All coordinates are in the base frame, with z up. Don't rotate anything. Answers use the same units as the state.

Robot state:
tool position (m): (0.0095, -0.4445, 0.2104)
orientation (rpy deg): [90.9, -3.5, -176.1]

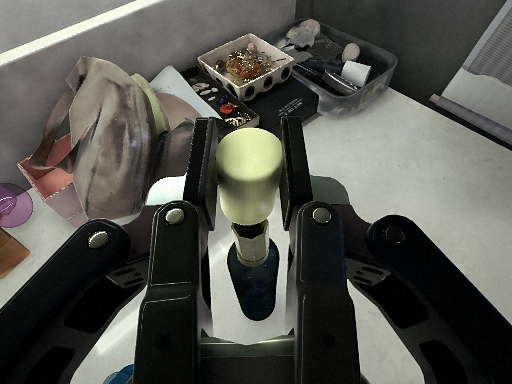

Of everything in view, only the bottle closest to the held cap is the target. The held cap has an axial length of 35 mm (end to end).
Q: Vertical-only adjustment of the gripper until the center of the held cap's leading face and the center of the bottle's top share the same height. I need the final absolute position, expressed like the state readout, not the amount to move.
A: (0.0095, -0.4445, 0.1825)

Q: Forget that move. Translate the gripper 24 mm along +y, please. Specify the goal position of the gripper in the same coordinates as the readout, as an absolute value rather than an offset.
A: (0.0095, -0.4205, 0.2104)
